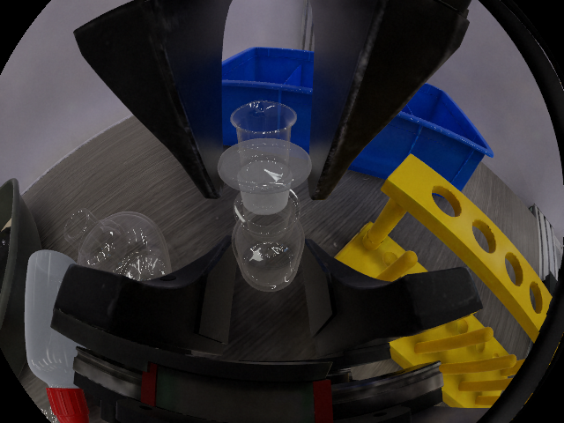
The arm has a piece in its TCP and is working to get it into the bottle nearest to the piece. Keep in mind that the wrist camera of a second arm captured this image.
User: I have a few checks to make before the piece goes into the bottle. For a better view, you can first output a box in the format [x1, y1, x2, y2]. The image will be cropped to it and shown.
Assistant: [200, 120, 320, 240]
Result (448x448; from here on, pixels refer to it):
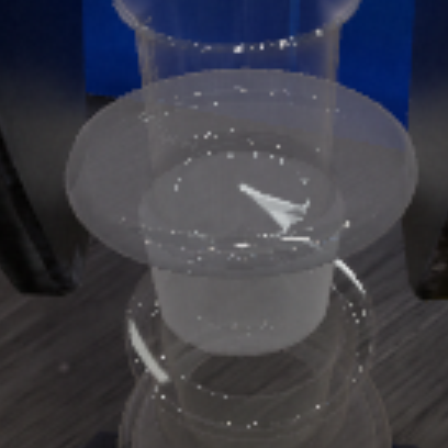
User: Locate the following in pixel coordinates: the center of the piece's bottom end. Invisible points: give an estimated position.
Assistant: (243, 295)
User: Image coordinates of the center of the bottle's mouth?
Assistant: (249, 317)
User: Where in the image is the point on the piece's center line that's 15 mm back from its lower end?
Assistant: (241, 196)
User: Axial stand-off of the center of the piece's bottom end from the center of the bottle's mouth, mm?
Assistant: 4 mm
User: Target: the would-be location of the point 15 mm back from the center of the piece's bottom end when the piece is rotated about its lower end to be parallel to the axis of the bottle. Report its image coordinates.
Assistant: (240, 210)
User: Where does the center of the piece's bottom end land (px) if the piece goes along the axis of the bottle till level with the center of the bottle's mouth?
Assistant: (244, 314)
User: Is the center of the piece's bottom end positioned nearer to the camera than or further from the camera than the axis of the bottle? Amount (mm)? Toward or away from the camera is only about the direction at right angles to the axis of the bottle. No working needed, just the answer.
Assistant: 0 mm
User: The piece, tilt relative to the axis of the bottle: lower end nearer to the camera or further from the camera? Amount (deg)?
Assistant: 9° nearer
